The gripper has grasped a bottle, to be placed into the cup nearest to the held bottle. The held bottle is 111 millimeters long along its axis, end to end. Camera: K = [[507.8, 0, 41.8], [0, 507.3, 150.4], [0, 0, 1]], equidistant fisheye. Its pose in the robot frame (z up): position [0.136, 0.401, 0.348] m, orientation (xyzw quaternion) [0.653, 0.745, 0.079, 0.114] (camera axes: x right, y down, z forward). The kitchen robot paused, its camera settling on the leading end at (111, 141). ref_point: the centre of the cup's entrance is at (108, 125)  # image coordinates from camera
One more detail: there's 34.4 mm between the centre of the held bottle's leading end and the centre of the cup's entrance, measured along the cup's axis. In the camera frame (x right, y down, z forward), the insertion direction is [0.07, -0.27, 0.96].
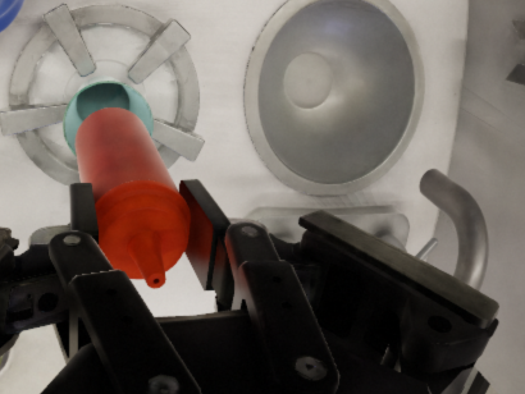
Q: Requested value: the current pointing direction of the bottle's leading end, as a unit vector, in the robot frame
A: [-0.09, -0.06, -0.99]
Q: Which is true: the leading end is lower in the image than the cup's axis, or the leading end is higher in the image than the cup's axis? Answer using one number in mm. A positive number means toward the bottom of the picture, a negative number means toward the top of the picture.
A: 0.1
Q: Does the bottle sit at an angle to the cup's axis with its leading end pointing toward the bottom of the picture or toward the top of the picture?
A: up
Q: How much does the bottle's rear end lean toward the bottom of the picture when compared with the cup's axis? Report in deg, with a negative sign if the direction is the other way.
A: 6
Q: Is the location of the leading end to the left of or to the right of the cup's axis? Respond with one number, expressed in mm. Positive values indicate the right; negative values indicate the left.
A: -0.5
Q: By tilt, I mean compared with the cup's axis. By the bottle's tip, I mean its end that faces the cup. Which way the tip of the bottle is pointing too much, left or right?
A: It points too much to the left.
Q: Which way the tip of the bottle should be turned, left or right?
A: It should be turned to the right.
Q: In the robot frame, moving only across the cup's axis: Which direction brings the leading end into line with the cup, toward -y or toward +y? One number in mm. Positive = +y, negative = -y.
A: 0.5
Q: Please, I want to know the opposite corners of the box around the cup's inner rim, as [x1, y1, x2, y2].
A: [64, 83, 151, 166]
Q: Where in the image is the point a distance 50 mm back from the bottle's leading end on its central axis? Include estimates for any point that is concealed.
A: (126, 187)
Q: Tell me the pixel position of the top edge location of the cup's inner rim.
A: (109, 82)
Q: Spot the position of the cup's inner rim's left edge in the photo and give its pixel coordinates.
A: (64, 125)
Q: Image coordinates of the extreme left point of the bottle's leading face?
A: (74, 141)
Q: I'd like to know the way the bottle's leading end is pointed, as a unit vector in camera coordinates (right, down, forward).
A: [0.01, -0.36, 0.93]
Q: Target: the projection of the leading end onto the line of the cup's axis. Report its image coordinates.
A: (112, 141)
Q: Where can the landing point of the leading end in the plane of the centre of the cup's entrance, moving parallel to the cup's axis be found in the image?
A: (107, 126)
